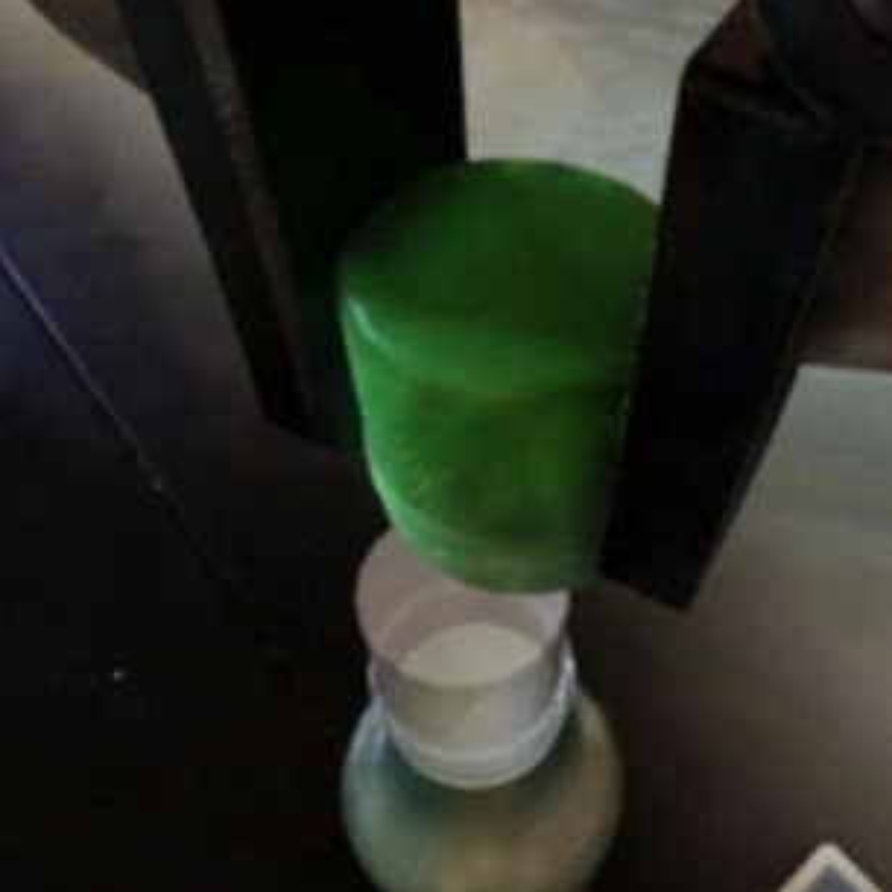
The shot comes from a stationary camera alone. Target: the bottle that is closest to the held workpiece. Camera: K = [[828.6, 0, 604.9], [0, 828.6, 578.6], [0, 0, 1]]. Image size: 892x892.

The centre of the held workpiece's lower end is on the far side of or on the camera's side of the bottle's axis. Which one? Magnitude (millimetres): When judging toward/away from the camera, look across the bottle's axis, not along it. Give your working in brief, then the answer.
Lower end at [525, 476], bottle at [464, 588]
Gap along the axis ≈ 12.6 mm
Pushed straight on, it lands at [523, 548]
Its miss has a component of 37.9 px away from the camera
Scale that way ≈ 8.65 px/mm
Offset = 37.9 / 8.65 = 4.4 mm
Answer: Far side, 4.4 mm
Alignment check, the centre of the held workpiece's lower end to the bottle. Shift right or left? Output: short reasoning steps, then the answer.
Lower end at [525, 476], bottle at [464, 588]
Gap along the axis ≈ 12.6 mm
Pushed straight on, it lands at [523, 548]
Its miss has a component of 60.8 px right
Scale that way ≈ 10.02 px/mm
Offset = 60.8 / 10.02 = 6.1 mm
Answer: Left
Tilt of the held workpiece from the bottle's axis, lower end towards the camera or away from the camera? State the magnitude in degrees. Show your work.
Lower end at [525, 476]
20 mm back along its center line: [528, 292]
If it were straight, that would be at [529, 303]
The difference has a component of 11.9 px away from the camera
At about 10.48 px/mm, that's 11.9 / 10.48 = 1.1 mm
Its tail end leans asin(1.1 / 20) = 3° that way, so its lower end points towards the camera
Answer: Towards, 3 degrees
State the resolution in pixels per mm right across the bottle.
10.2
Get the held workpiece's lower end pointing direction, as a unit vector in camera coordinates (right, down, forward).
[-0.09, 0.53, 0.84]
